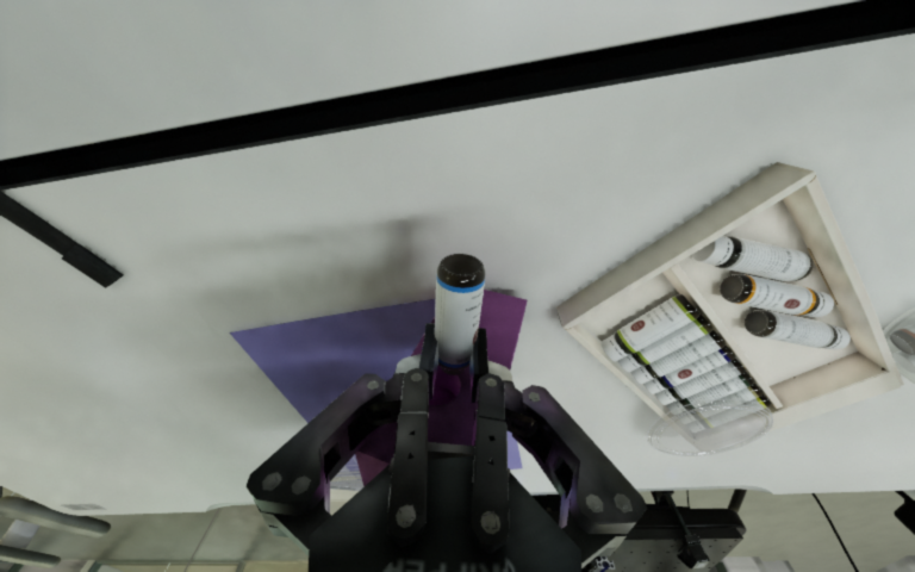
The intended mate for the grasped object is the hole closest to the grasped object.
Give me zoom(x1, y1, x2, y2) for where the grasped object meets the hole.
zoom(280, 210, 510, 440)
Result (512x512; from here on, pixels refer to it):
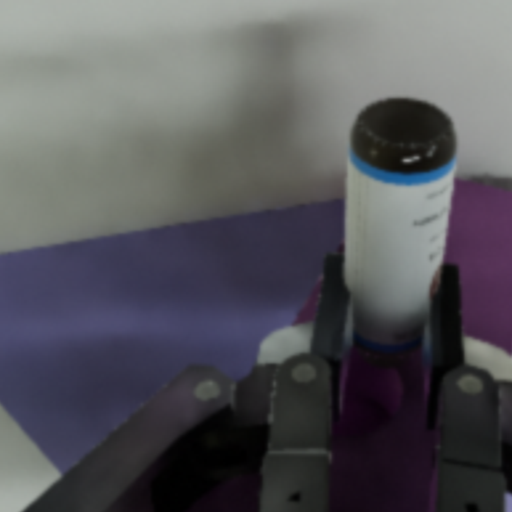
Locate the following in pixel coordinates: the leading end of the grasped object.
[385, 344]
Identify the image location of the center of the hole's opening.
[348, 388]
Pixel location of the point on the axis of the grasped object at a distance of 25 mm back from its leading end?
[391, 278]
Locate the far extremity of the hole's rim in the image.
[351, 346]
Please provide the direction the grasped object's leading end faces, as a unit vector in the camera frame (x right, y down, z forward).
[-0.07, 0.81, 0.58]
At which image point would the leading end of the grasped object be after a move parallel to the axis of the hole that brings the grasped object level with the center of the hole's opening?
[384, 362]
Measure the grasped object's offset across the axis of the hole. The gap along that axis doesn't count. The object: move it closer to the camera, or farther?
Closer
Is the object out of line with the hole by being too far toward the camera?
No
